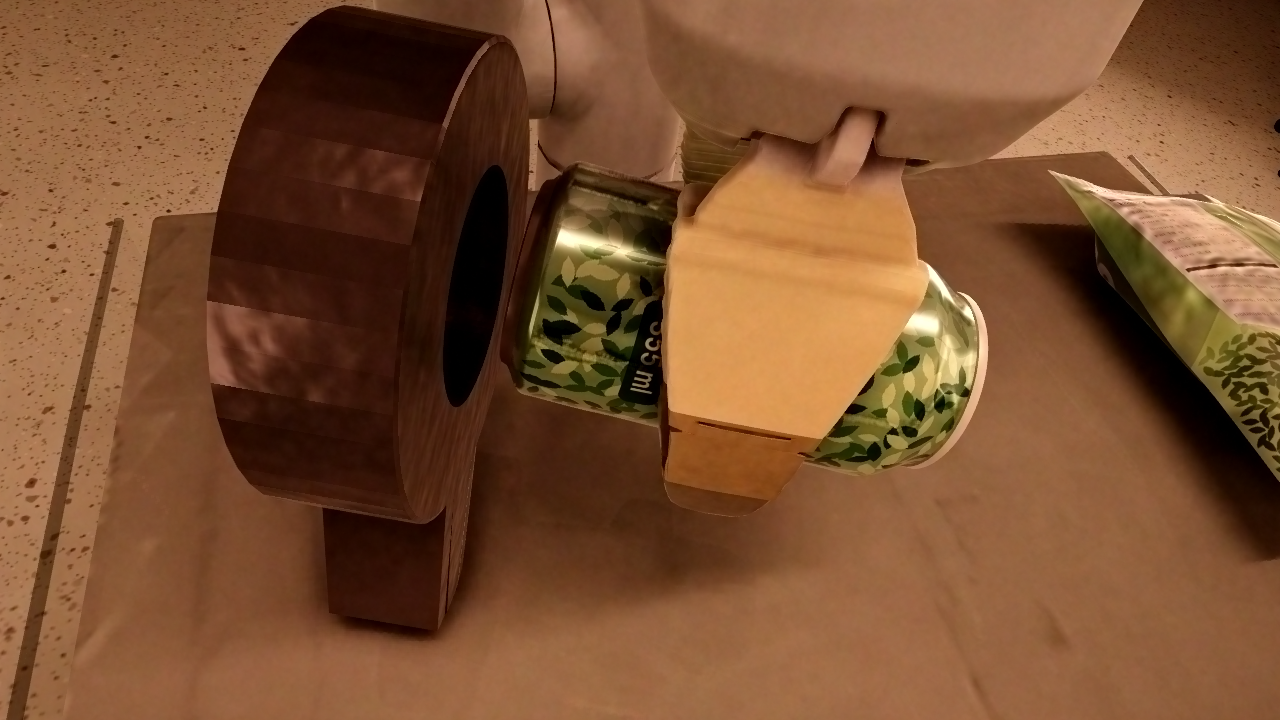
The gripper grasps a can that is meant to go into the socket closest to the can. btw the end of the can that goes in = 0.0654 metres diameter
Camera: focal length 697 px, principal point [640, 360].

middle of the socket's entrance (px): [480, 288]
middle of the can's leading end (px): [523, 271]
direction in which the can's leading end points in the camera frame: [-0.96, -0.25, -0.11]
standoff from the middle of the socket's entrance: 11 mm
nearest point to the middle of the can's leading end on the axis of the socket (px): [519, 295]
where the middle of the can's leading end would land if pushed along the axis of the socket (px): [483, 263]
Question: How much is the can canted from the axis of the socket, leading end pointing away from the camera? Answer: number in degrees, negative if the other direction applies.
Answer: -4
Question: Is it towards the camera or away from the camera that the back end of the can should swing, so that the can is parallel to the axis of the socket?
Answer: towards
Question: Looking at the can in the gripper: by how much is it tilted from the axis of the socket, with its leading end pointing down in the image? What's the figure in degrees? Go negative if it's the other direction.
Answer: -4
